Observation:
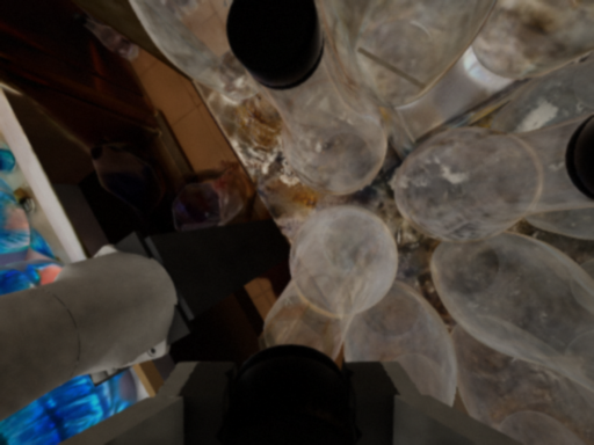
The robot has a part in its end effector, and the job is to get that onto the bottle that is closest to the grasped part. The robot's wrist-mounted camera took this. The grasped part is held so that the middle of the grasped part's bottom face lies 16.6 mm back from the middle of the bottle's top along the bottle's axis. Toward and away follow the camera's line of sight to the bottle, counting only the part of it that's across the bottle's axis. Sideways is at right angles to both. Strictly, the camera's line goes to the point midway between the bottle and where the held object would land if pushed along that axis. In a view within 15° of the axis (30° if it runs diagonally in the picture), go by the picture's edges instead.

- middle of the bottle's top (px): (292, 351)
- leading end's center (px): (289, 388)
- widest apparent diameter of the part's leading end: 110 px
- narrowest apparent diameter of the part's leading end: 85 px
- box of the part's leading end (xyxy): [234, 343, 344, 428]
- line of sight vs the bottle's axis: 30 deg
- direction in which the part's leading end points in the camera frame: [-0.02, -0.32, 0.95]
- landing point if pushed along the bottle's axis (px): (302, 358)

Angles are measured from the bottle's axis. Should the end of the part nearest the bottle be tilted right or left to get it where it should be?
right

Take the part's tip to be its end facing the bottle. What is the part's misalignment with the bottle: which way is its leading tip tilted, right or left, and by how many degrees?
Left, 19 degrees

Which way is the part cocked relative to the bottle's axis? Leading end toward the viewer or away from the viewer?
toward

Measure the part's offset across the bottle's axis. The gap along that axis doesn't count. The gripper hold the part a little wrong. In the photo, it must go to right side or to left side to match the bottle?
Left side

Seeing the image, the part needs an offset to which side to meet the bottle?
The left

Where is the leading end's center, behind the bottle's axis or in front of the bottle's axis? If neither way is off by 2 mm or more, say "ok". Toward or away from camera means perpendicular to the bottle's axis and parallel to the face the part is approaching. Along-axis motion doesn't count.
ok
